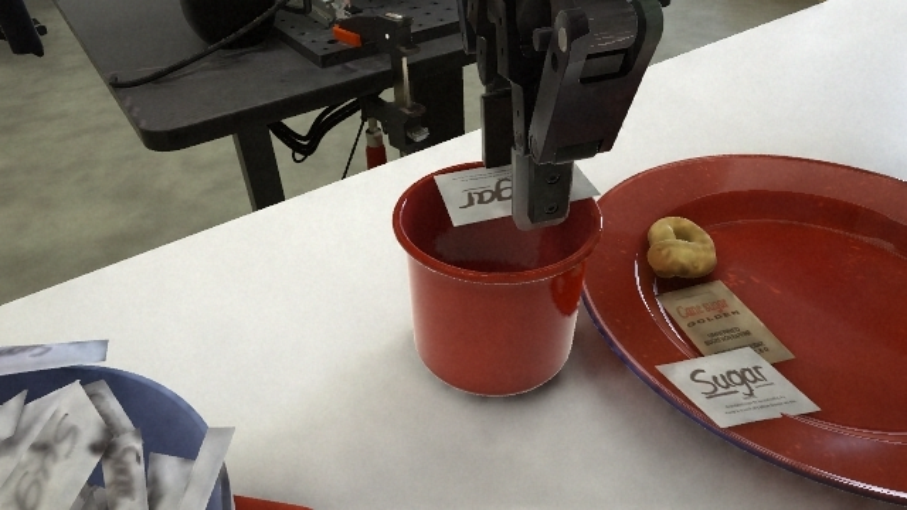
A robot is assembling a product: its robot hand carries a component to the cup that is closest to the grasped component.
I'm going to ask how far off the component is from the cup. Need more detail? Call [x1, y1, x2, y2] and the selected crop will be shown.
[220, 0, 650, 430]
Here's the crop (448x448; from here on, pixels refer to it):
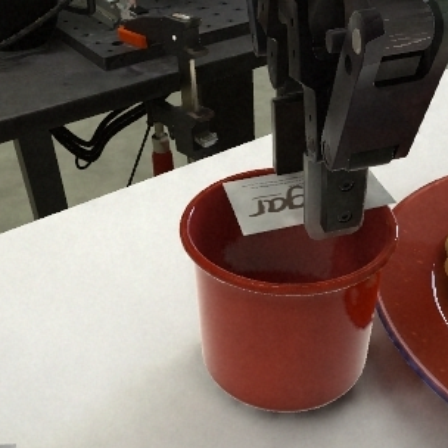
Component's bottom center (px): (300, 196)
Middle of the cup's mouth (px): (288, 219)
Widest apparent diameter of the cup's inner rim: 202 px
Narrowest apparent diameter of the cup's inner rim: 113 px
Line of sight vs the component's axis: 57°
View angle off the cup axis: 56°
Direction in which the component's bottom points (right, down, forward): [0.09, 0.78, 0.62]
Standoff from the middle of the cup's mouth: 0.0126 m
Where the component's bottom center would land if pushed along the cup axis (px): (299, 222)

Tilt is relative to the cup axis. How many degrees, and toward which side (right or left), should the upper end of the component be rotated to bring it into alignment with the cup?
4° to the right

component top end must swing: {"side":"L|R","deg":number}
{"side":"R","deg":4}

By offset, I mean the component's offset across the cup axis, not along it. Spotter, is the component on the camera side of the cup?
Yes

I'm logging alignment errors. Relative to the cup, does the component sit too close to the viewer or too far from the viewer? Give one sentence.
It sits too close to the viewer.
